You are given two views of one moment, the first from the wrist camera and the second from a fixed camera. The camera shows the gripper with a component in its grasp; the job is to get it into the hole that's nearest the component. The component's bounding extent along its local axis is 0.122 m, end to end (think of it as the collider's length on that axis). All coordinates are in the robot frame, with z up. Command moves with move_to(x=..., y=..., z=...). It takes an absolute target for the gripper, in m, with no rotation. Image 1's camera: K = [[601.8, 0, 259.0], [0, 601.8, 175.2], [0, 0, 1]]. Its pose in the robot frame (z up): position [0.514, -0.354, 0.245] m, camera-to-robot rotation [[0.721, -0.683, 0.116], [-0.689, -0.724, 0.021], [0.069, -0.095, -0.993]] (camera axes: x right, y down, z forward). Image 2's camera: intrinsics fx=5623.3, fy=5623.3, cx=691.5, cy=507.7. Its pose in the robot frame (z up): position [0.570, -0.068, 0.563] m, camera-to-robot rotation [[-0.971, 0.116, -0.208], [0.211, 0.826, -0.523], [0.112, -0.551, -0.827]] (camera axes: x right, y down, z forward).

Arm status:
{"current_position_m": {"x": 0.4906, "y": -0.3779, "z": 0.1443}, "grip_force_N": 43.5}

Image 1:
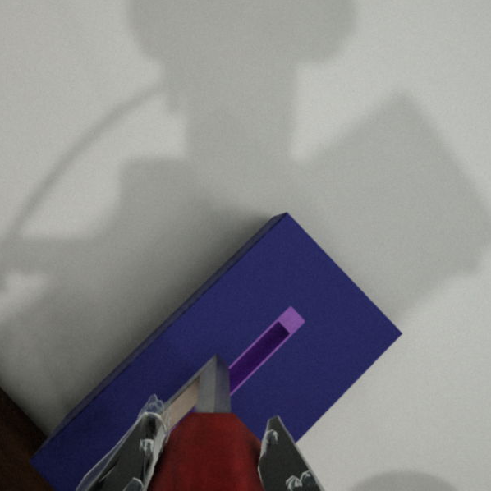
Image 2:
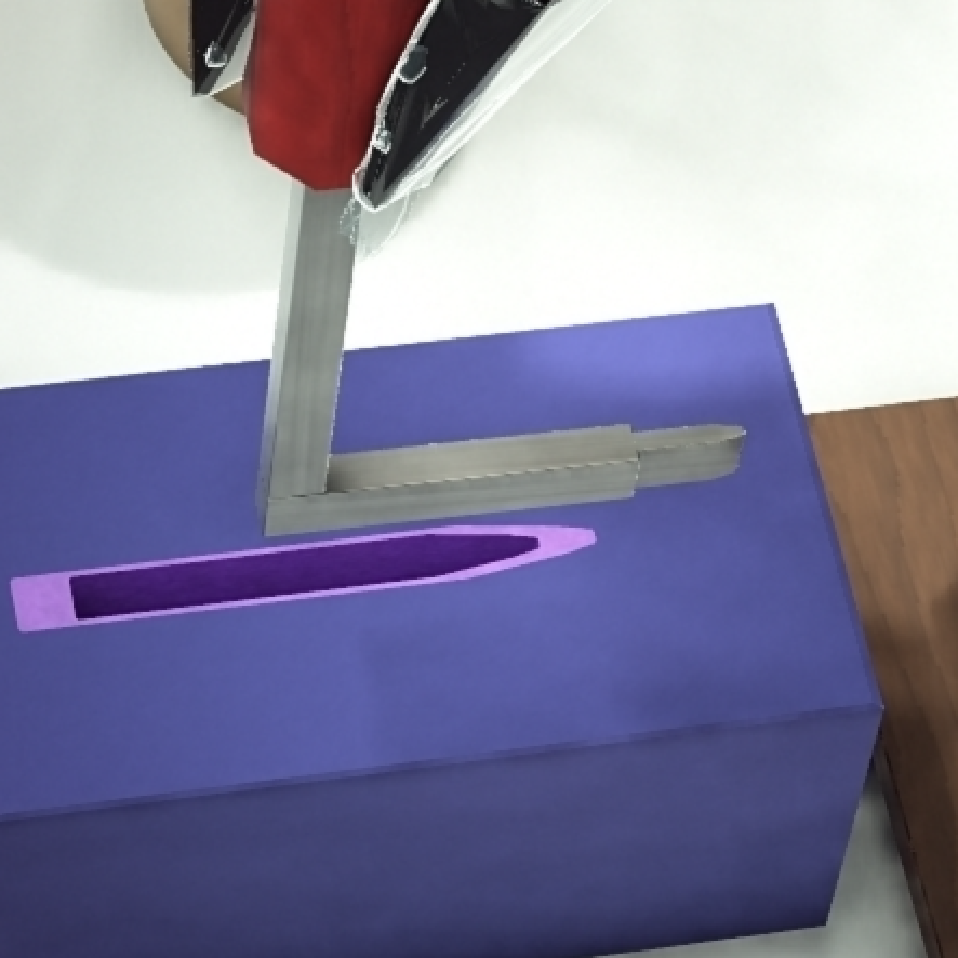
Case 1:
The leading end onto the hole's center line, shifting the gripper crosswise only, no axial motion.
move_to(x=0.5074, y=-0.3888, z=0.1443)
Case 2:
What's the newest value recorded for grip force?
43.5 N
